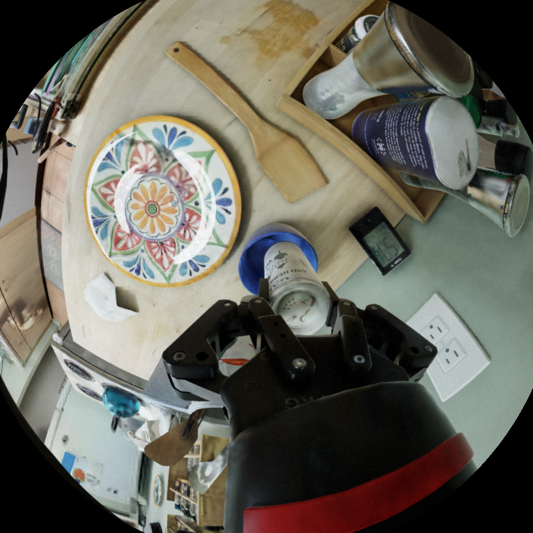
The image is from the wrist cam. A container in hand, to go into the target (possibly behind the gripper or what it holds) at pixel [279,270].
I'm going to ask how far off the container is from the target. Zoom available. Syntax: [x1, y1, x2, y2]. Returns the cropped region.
[200, 130, 410, 340]
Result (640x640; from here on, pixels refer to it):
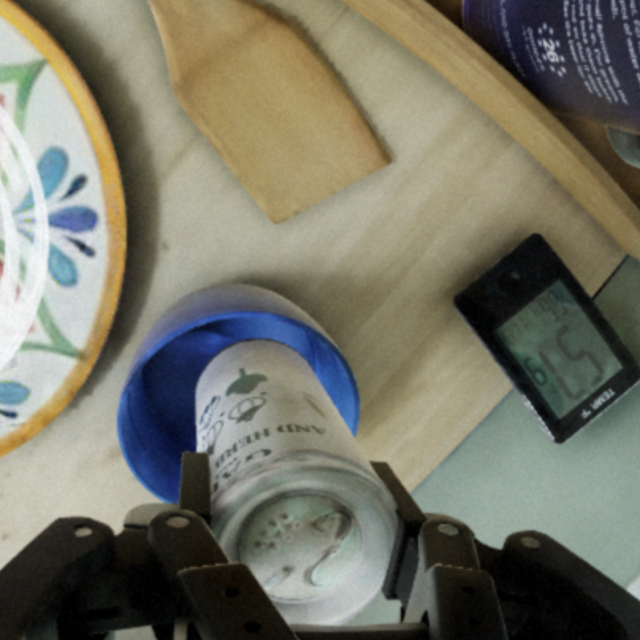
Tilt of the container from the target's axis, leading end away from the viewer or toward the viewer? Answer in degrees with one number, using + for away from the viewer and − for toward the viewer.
11.1
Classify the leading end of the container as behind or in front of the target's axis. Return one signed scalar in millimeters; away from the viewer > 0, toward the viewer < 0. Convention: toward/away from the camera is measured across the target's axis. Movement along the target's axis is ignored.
-21.8
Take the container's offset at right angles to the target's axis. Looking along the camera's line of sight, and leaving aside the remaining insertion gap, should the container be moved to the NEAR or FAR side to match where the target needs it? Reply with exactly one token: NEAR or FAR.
FAR
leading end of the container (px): x=257, y=399
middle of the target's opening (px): x=240, y=427
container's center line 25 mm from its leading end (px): x=264, y=423
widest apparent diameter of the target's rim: 234 px
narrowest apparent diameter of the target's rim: 196 px
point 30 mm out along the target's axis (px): x=249, y=468
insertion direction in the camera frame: [-0.06, -0.53, 0.84]
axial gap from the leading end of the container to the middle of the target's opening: 15.9 mm
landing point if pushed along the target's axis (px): x=252, y=379
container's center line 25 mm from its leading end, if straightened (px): x=267, y=434
